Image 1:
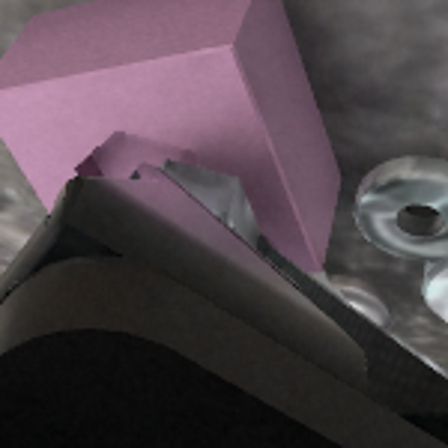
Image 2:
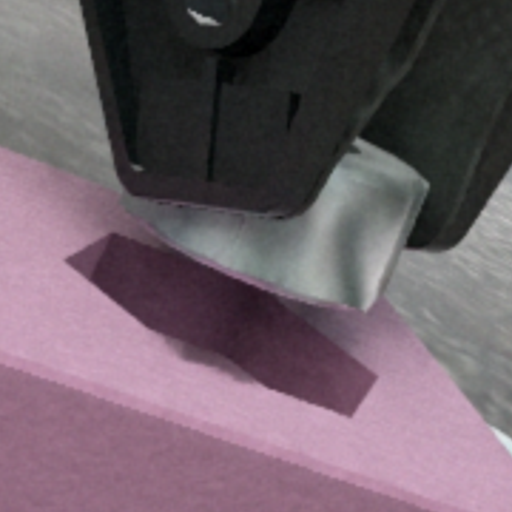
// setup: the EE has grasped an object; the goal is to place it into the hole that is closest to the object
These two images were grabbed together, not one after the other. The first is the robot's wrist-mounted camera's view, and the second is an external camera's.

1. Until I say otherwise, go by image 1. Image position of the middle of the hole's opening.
[148, 190]

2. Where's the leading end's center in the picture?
[193, 211]

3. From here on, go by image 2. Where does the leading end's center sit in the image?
[251, 258]

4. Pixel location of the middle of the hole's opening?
[226, 320]

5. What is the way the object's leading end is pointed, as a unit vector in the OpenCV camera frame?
[-0.37, 0.89, 0.27]

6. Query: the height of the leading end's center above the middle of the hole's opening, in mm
2.7 mm

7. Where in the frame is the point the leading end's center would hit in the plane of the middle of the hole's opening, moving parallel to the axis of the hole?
[235, 291]

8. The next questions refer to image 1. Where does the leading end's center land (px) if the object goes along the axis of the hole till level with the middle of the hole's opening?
[198, 199]

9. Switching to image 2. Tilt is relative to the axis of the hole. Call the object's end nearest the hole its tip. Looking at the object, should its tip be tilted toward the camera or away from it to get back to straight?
away

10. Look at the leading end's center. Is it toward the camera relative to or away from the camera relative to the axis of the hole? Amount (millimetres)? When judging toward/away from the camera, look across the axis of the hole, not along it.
away, 8.3 mm

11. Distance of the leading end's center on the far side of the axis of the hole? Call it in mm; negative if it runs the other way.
8.3

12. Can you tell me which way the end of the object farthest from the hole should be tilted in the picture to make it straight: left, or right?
Right

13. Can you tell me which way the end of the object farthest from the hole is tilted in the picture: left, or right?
Left
